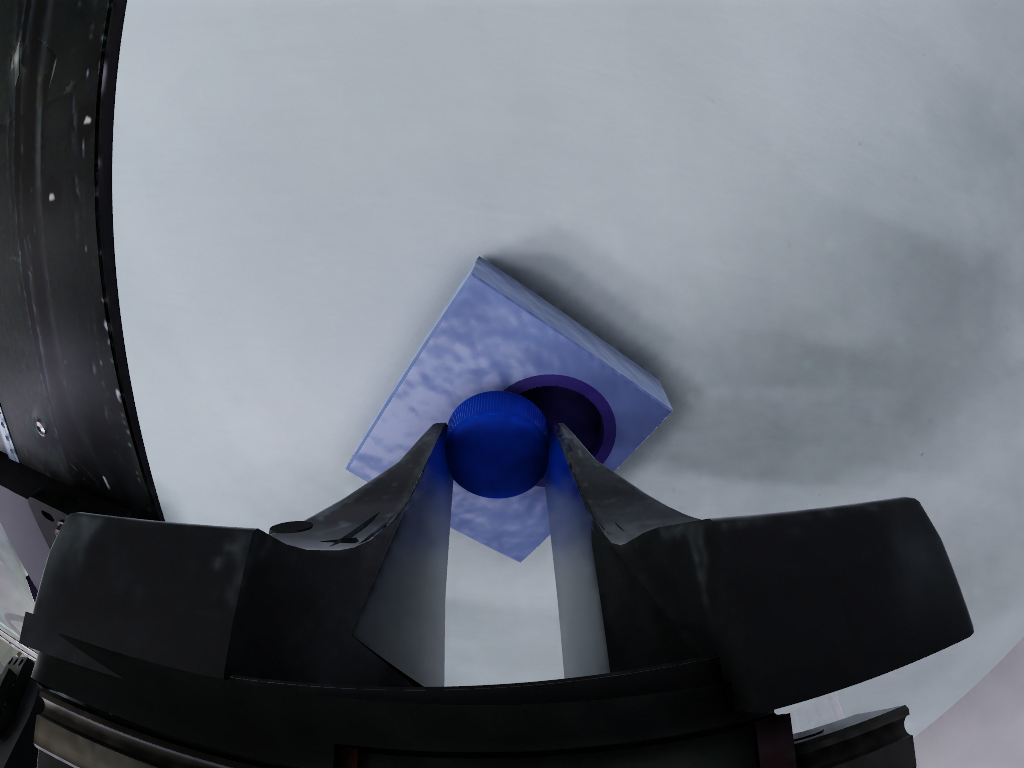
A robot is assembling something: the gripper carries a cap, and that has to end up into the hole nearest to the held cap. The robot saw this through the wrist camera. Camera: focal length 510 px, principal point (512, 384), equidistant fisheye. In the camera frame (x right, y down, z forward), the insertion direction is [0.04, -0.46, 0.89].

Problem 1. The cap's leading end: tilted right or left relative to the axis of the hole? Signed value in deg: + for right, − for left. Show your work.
Leading end at (497, 435)
10 mm back along its center line: (497, 454)
If it were straight, that would be at (495, 455)
The difference has a component of 1.9 px right
At about 3.54 px/mm, that's 1.9 / 3.54 = 0.5 mm
Its tail end leans asin(0.5 / 10) = 3° that way, so its leading end points left
Answer: -3
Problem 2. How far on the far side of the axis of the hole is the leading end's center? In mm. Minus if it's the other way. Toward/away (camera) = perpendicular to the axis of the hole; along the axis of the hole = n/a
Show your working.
Leading end at (497, 435), hole at (549, 434)
Gap along the axis ≈ 2.3 mm
Pushed straight in, it lands at (498, 431)
Its miss has a component of 1.0 px to the near side
Scale that way ≈ 2.78 px/mm
Offset = 1.0 / 2.78 = 0.4 mm
Answer: -0.4
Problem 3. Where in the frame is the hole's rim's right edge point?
(603, 436)
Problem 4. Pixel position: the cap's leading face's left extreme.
(446, 434)
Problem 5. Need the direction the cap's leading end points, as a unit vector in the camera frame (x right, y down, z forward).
[-0.01, -0.45, 0.89]
